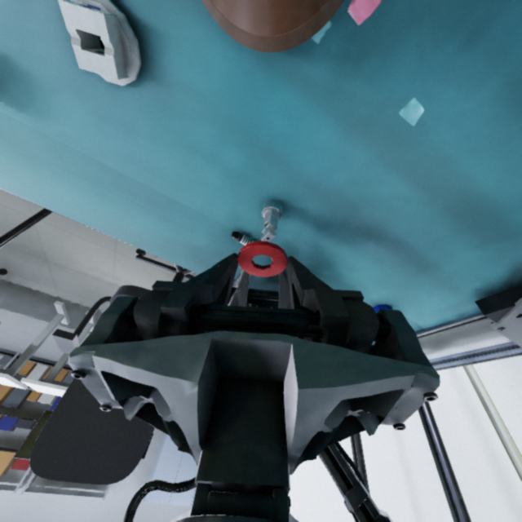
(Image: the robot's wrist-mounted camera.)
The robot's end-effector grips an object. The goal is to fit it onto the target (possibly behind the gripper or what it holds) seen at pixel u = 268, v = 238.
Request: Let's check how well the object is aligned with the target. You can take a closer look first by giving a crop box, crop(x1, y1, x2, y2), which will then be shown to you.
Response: crop(220, 200, 320, 300)
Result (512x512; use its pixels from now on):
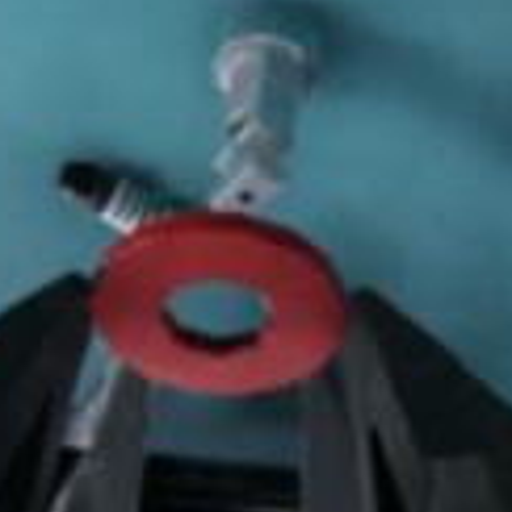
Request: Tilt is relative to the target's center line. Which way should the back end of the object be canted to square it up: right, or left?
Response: It should be canted left.
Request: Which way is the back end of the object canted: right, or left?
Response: It's canted right.
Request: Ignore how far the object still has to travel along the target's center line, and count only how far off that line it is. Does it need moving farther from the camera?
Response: No.
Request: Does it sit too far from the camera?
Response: Yes.
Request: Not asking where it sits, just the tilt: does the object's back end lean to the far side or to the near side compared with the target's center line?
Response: Far side
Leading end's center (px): (218, 298)
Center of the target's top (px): (246, 197)
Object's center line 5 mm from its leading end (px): (216, 321)
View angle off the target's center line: 40°
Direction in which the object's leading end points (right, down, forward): [0.07, -0.76, 0.64]
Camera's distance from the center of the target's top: 20.0 cm
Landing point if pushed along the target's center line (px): (233, 204)
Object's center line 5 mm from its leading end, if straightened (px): (215, 319)
